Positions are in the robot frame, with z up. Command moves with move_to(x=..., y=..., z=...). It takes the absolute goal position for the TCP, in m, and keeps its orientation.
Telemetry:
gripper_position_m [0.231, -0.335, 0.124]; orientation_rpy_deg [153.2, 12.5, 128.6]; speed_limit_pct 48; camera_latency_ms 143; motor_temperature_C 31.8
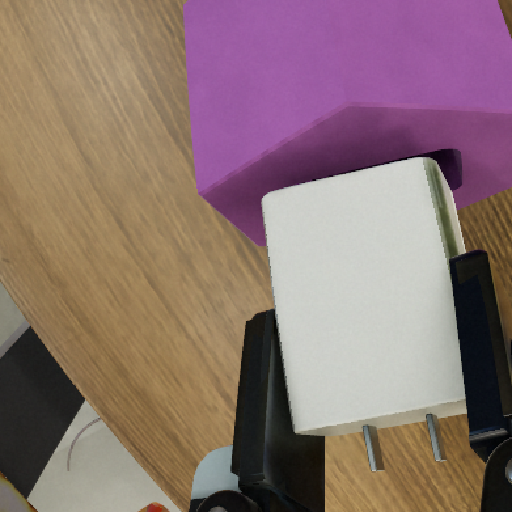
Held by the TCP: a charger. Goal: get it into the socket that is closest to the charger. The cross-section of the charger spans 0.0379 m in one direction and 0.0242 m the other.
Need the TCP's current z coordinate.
0.124
